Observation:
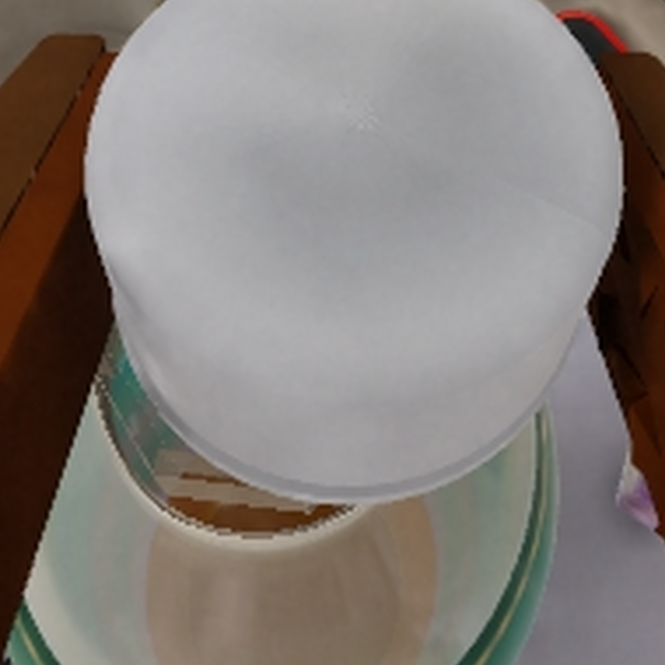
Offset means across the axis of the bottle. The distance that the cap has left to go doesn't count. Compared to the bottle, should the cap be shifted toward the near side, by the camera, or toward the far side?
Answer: Toward the near side, 1.3 mm.
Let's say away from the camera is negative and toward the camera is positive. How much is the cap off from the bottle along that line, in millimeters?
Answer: -1.3 mm
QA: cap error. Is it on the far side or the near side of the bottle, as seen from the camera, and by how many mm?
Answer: Far side, 1.3 mm
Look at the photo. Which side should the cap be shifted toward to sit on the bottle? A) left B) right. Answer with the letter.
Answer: A
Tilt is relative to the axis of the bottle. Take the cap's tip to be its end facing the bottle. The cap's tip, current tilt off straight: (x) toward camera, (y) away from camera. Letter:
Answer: x
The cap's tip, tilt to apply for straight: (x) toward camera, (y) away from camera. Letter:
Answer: y
